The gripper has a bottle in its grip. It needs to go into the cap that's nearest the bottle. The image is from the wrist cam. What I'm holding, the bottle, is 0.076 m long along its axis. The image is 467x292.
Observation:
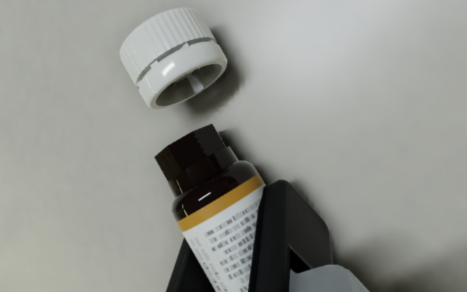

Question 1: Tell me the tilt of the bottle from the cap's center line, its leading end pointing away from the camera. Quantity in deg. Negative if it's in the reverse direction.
-0.6

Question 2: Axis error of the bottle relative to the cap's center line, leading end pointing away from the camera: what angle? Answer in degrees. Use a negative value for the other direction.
-0.6

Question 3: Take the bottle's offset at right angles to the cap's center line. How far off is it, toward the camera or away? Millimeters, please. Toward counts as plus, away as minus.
-5.6 mm

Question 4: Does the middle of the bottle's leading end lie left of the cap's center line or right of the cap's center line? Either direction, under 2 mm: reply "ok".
Left

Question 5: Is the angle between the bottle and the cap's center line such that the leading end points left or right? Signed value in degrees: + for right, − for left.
-0.2
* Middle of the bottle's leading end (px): x=185, y=141
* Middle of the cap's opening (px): x=189, y=85
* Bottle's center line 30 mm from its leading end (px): x=244, y=243
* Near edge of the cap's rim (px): x=185, y=74
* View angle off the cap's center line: 73.7°
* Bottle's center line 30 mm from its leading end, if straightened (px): x=244, y=243
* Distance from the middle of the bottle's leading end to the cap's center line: 9.7 mm
